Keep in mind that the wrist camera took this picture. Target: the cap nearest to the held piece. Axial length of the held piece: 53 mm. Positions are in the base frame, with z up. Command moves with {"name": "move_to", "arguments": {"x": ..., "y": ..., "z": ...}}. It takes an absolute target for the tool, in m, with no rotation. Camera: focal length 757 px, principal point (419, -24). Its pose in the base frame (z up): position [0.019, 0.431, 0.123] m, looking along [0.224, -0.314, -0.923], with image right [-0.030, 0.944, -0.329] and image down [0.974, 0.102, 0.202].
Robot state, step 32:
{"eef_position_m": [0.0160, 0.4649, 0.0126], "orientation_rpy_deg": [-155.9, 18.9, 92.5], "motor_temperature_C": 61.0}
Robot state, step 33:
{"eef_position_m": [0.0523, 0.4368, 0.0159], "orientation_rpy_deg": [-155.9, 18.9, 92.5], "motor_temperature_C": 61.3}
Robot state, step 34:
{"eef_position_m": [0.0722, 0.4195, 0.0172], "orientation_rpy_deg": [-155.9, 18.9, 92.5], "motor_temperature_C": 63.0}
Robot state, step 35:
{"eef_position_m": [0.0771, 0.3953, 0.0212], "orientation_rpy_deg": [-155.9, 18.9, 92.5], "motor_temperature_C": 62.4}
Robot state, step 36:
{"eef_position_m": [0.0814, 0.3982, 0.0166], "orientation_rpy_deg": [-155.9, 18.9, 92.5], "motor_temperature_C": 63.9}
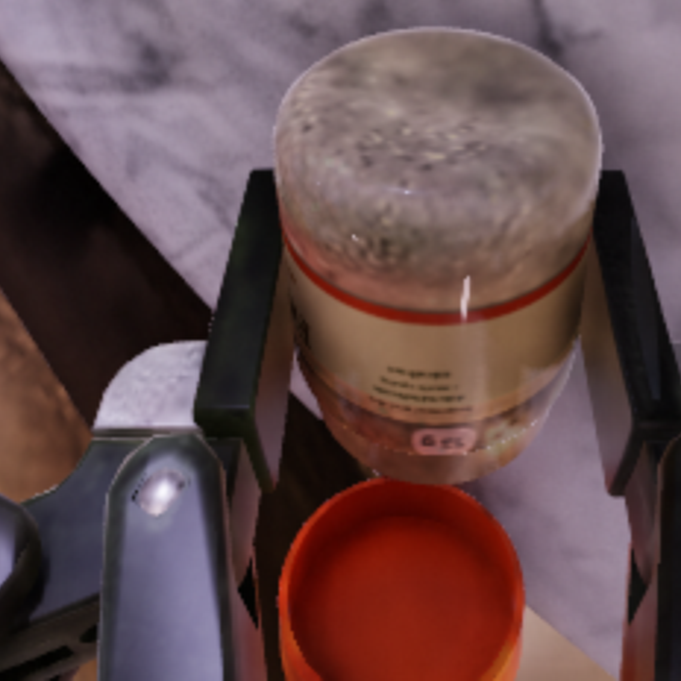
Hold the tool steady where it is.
{"name": "move_to", "arguments": {"x": 0.0814, "y": 0.3982, "z": 0.0166}}
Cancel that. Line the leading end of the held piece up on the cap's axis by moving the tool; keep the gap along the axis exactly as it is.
{"name": "move_to", "arguments": {"x": 0.0815, "y": 0.3937, "z": 0.0196}}
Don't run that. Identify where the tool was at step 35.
[0.0771, 0.3953, 0.0212]
